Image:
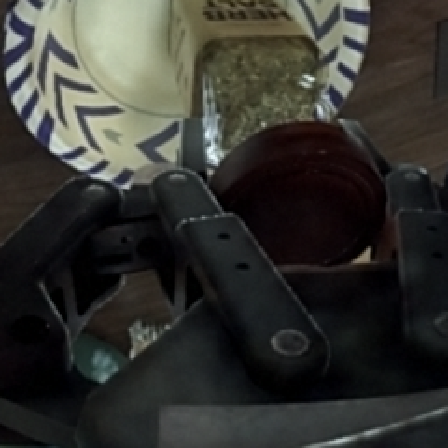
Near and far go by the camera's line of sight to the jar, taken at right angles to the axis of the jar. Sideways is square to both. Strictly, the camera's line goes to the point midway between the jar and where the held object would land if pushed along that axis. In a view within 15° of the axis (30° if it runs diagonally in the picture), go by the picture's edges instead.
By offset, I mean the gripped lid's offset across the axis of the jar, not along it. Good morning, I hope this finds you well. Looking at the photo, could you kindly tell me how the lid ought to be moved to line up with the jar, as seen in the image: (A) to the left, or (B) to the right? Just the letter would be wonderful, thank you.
B
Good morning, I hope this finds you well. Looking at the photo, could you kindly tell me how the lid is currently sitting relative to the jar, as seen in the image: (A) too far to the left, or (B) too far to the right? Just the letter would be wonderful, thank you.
A
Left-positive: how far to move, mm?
-3 mm
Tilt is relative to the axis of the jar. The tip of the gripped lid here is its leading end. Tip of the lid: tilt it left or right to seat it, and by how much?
Left by 7.9°
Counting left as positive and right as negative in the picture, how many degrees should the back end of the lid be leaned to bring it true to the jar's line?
-7.9°
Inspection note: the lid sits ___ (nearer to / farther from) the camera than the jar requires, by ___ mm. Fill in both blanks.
Nearer to, 7 mm
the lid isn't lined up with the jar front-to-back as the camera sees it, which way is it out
forward, toward the camera
